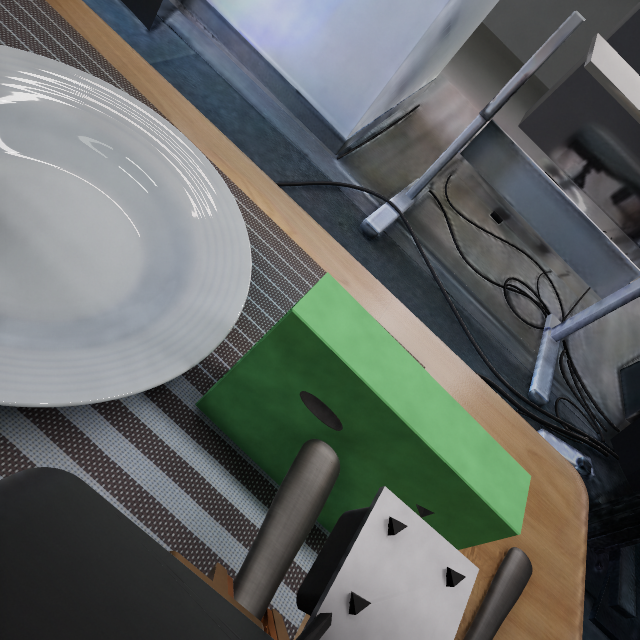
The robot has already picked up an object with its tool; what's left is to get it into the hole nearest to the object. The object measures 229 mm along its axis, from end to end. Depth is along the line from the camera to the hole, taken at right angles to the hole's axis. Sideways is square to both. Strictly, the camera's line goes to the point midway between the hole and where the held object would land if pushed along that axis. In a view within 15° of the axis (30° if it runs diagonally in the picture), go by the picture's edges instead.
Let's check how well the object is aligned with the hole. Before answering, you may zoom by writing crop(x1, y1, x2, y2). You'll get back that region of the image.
crop(170, 330, 460, 620)
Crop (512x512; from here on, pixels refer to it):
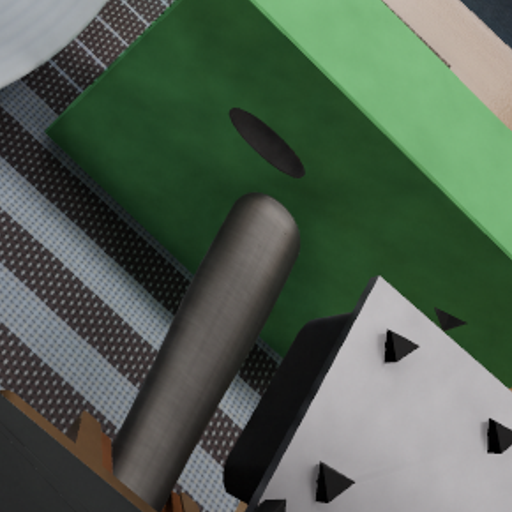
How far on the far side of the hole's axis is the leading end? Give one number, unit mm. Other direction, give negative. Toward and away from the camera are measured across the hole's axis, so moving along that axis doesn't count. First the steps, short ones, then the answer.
Leading end at (279, 205), hole at (266, 143)
Gap along the axis ≈ 11.0 mm
Pushed straight in, it lands at (298, 174)
Its miss has a component of 8.0 px further from the camera
Scale that way ≈ 2.58 px/mm
Offset = 8.0 / 2.58 = 3.1 mm
So: 3.1
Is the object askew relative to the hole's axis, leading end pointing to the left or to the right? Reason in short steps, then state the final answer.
Leading end at (279, 205)
50 mm back along its center line: (183, 384)
If it were straight, that would be at (170, 381)
The difference has a component of 12.4 px to the right
At about 5.14 px/mm, that's 12.4 / 5.14 = 2.4 mm
Its tail end leans asin(2.4 / 50) = 3° that way, so its leading end points to the left
So: Left
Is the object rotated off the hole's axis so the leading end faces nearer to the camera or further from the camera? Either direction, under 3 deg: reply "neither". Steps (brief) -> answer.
Leading end at (279, 205)
50 mm back along its center line: (183, 384)
If it were straight, that would be at (170, 381)
The difference has a component of 4.6 px nearer to the camera
At about 2.31 px/mm, that's 4.6 / 2.31 = 2.0 mm
Its tail end leans asin(2.0 / 50) = 2° that way, so its leading end points further from the camera
So: neither
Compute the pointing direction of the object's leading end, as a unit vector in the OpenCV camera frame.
[0.39, -0.51, 0.77]
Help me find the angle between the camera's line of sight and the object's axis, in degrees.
51
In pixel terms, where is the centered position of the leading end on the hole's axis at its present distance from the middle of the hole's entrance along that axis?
(246, 172)
